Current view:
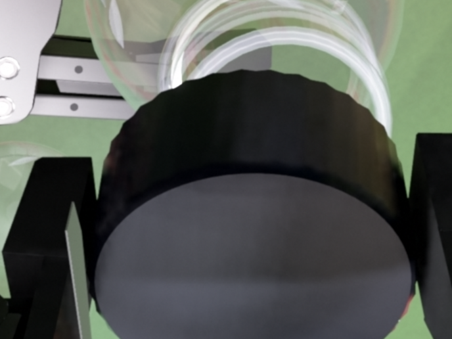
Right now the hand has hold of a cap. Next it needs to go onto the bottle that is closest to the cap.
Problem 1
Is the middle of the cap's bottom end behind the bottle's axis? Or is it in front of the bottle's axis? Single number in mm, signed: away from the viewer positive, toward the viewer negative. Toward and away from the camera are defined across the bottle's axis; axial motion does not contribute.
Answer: -1.4

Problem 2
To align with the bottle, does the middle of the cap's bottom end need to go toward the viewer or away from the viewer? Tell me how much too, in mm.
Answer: 1.4 mm away

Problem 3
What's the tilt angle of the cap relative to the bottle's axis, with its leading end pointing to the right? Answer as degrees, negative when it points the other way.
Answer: 8

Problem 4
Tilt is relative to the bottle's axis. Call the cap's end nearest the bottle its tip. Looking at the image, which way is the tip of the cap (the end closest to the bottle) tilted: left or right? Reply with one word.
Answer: right

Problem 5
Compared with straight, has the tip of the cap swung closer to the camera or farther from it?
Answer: closer

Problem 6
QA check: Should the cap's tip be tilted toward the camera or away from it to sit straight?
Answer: The tip should be tilted 12° away from the camera.

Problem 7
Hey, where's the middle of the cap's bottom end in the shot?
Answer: (252, 191)

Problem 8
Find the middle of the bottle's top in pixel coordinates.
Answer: (284, 136)

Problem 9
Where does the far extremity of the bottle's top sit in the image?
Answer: (306, 228)

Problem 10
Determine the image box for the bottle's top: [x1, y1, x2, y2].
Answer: [172, 30, 394, 231]

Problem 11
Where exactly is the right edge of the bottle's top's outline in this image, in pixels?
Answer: (393, 108)

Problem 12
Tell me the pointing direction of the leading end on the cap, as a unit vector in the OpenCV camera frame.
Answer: [-0.02, -0.66, 0.75]

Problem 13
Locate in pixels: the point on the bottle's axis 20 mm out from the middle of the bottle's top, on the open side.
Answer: (303, 203)

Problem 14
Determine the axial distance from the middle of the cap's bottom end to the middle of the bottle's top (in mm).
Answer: 16.2

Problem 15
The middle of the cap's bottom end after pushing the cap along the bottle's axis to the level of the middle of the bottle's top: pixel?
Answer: (241, 138)

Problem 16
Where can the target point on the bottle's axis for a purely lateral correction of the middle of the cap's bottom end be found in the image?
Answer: (299, 189)

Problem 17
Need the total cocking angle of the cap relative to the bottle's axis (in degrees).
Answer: 14
